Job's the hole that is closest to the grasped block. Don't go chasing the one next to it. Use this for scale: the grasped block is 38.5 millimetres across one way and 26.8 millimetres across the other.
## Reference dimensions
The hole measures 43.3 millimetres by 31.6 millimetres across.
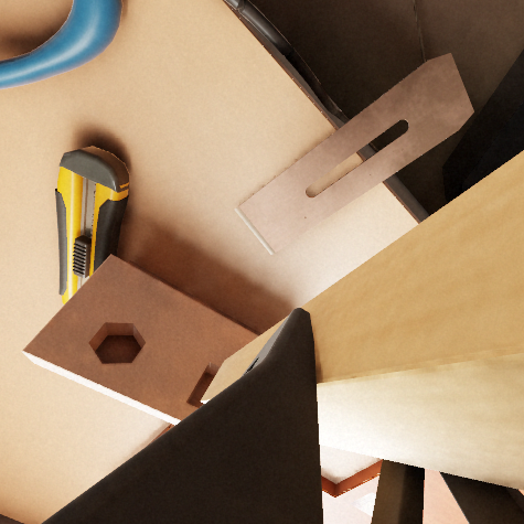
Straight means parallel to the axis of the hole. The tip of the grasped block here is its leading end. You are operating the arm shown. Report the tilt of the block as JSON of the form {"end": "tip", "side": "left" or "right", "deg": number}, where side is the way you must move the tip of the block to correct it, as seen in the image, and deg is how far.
{"end": "tip", "side": "left", "deg": 1.7}
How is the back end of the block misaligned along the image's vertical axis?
Tilted down
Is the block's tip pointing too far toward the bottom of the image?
No
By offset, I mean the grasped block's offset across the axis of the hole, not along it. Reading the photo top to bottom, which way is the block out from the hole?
Toward the bottom
